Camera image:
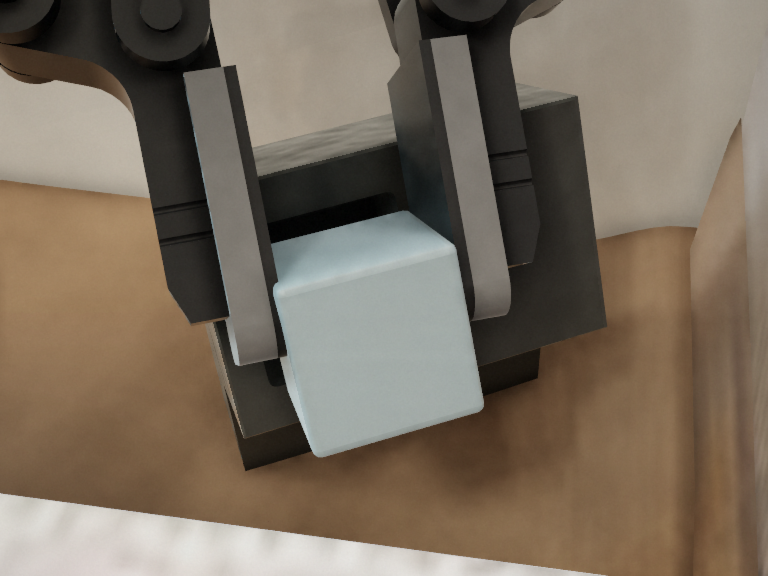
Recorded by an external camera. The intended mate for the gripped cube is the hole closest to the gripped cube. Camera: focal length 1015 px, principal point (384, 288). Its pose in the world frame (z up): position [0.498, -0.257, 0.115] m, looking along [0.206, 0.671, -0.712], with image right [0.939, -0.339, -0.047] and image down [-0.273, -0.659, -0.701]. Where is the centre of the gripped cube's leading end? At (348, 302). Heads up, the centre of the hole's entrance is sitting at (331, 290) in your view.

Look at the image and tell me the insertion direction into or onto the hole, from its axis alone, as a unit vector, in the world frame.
[0.00, 0.89, -0.45]
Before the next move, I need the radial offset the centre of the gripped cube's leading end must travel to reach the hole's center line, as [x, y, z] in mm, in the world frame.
[-0.7, -0.1, -0.2]
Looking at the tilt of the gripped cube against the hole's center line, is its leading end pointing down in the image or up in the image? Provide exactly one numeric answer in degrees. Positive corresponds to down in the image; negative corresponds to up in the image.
+1
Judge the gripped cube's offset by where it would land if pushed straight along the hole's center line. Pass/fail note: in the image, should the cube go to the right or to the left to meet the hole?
To the left
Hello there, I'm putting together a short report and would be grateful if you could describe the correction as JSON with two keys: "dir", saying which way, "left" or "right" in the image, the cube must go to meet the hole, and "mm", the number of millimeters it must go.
{"dir": "left", "mm": 0.6}
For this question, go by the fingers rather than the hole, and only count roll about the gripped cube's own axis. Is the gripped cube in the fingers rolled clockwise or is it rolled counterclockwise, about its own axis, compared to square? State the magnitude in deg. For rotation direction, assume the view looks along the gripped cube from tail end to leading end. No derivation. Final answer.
counterclockwise, 5°
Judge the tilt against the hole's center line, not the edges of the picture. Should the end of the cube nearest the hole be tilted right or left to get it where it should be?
left
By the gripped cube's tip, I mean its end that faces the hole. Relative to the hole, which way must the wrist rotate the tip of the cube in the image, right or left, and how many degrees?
Left, 3 degrees
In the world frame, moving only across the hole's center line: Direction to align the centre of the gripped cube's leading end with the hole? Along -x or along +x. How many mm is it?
-x, 0.7 mm
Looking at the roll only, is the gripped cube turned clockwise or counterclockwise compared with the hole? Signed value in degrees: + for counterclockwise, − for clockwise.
0
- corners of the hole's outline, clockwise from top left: (230, 233), (394, 190), (423, 343), (270, 388)
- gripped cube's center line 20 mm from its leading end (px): (378, 344)
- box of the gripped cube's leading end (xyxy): [251, 207, 437, 395]
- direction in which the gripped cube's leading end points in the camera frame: [-0.23, -0.26, 0.94]
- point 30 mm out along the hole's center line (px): (385, 353)
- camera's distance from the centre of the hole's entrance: 16.0 cm
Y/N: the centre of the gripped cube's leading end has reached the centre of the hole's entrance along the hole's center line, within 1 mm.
no
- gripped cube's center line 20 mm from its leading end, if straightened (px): (385, 345)
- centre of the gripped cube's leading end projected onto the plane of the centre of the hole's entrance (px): (335, 288)
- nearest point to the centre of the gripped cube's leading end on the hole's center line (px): (344, 304)
